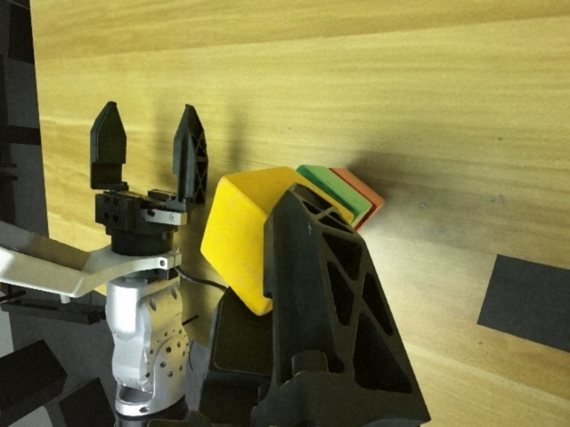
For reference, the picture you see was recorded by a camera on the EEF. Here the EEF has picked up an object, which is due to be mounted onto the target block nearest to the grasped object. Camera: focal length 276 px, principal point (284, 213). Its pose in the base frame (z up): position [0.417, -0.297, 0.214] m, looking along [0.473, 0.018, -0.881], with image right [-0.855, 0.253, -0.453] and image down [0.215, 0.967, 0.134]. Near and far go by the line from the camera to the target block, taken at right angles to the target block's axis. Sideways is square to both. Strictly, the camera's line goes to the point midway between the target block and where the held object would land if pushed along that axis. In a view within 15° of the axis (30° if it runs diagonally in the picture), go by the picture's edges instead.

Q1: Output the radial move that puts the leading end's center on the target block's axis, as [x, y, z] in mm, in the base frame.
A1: [4.0, -1.3, 0.0]
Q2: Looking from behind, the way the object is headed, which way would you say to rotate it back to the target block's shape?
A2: Clockwise.
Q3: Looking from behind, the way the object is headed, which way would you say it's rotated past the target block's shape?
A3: Counterclockwise.
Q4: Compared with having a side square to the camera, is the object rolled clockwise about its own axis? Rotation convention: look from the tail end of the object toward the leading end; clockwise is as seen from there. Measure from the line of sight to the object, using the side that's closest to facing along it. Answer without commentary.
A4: no
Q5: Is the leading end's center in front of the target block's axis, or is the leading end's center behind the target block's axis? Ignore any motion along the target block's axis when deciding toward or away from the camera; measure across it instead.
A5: in front
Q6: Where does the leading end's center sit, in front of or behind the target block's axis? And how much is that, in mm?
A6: 4 mm in front
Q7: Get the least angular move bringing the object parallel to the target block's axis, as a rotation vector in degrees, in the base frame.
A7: [2, -14, 0]
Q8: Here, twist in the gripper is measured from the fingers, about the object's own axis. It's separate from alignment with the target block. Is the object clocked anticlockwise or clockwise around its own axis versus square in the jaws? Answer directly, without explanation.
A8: anticlockwise
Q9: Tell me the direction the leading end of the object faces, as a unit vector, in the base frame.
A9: [-0.24, -0.04, -0.97]
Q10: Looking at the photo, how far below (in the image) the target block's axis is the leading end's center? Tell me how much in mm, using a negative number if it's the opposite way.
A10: +2
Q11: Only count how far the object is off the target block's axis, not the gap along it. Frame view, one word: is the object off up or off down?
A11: down
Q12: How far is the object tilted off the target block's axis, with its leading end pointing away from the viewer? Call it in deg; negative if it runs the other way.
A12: -14
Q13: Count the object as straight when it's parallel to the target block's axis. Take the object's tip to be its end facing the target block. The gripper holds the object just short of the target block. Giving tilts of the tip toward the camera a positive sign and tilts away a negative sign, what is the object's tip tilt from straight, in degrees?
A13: +14°
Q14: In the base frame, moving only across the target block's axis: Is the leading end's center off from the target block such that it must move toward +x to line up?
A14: yes
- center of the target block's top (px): (305, 217)
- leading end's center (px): (302, 222)
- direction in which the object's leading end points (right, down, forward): [0.63, -0.22, 0.74]
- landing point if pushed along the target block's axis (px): (313, 218)
